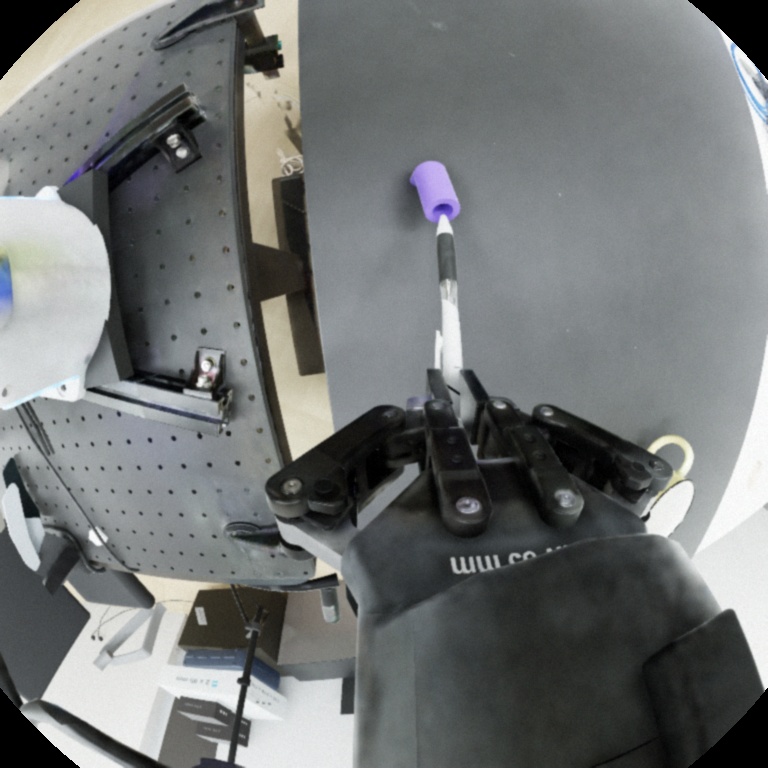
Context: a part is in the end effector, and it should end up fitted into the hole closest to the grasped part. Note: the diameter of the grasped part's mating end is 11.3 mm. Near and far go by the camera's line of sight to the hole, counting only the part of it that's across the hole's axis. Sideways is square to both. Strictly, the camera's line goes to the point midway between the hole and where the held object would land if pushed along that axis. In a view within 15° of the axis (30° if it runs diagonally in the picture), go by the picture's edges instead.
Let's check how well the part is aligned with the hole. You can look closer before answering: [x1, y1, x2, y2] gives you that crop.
[390, 180, 490, 280]
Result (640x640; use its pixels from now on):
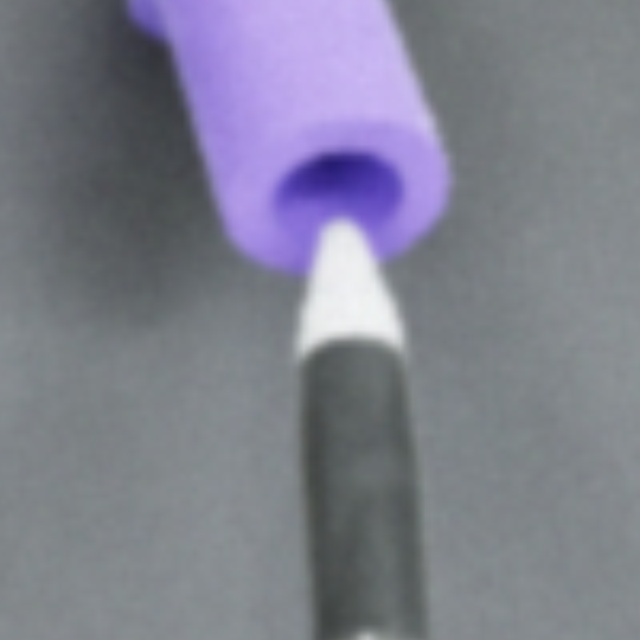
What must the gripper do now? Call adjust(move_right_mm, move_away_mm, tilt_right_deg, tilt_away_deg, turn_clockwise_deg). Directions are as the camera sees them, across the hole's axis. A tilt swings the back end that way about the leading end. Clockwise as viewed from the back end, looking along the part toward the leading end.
adjust(0.7, -2.5, 9, 2, 0)
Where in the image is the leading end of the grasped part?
(341, 232)
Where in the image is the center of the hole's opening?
(337, 198)
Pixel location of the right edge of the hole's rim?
(403, 180)
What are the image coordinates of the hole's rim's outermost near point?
(322, 154)
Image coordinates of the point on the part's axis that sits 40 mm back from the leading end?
(366, 545)
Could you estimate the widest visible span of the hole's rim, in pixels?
136 px
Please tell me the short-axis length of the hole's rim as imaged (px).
90 px
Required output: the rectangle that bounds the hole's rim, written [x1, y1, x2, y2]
[269, 151, 404, 244]
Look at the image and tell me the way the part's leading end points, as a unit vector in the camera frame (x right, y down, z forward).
[0.03, -0.97, 0.25]
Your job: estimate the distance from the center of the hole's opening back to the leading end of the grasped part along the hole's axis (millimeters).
2 mm
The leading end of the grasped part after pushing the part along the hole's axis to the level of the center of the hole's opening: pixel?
(335, 215)
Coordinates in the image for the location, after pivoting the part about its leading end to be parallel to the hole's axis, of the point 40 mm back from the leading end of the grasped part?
(435, 540)
